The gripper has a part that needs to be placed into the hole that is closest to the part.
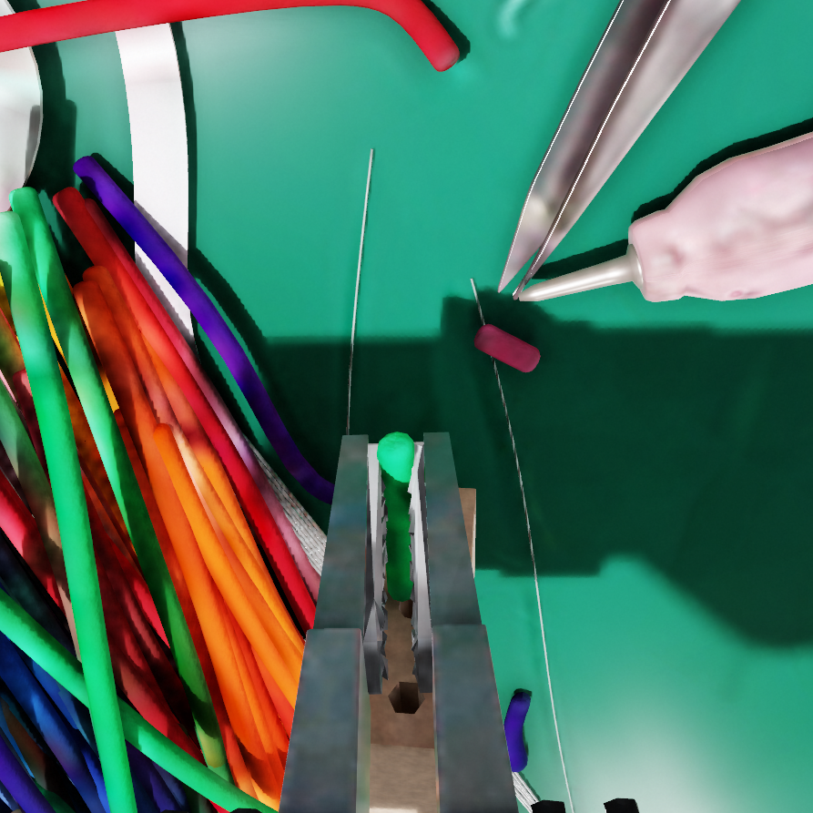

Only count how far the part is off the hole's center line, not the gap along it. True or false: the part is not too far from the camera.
False

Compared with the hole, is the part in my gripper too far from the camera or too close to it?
It's too far from the camera.

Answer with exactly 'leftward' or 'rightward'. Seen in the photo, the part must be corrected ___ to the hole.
rightward

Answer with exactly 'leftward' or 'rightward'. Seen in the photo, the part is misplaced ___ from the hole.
leftward
